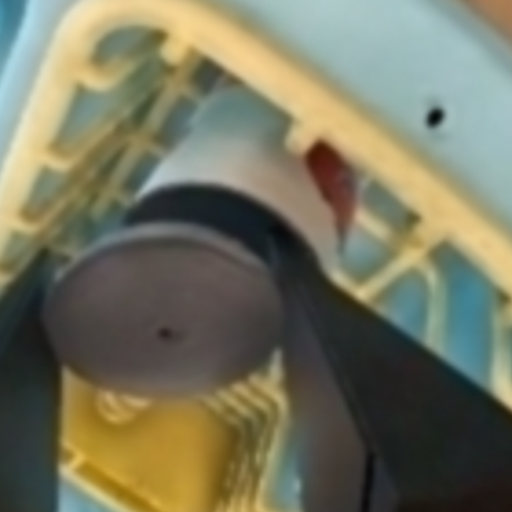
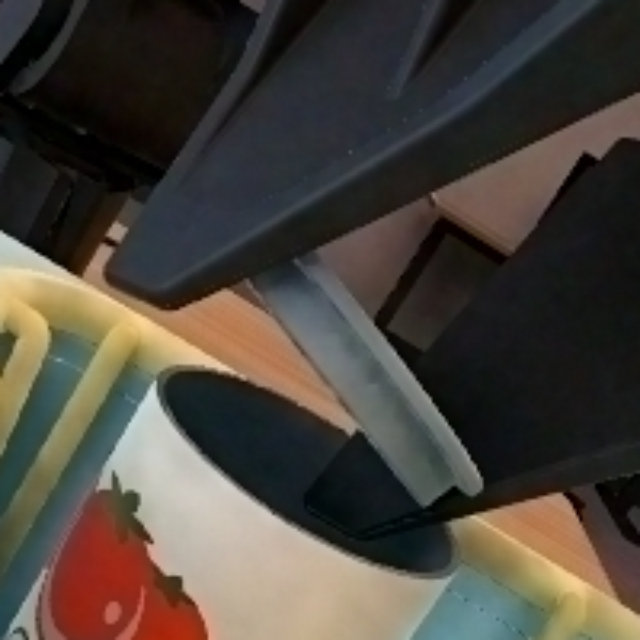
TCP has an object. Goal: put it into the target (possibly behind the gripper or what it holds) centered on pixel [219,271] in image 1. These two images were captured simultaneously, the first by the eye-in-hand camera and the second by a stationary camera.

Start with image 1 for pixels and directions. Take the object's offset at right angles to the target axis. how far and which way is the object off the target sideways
6.6 mm left

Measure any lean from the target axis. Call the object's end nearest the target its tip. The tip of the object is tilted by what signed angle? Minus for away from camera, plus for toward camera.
-8°

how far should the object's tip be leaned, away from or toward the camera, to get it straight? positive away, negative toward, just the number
-8°

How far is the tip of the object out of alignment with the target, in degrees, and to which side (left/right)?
23 degrees, left

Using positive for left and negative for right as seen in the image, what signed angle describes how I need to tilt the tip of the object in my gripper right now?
-23°

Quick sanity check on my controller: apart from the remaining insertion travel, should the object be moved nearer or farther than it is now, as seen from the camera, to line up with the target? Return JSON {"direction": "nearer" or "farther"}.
{"direction": "nearer"}

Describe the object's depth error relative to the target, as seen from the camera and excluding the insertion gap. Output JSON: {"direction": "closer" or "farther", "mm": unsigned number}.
{"direction": "farther", "mm": 2.5}

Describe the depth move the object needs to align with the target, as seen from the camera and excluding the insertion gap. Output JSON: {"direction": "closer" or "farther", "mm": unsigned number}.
{"direction": "closer", "mm": 2.5}
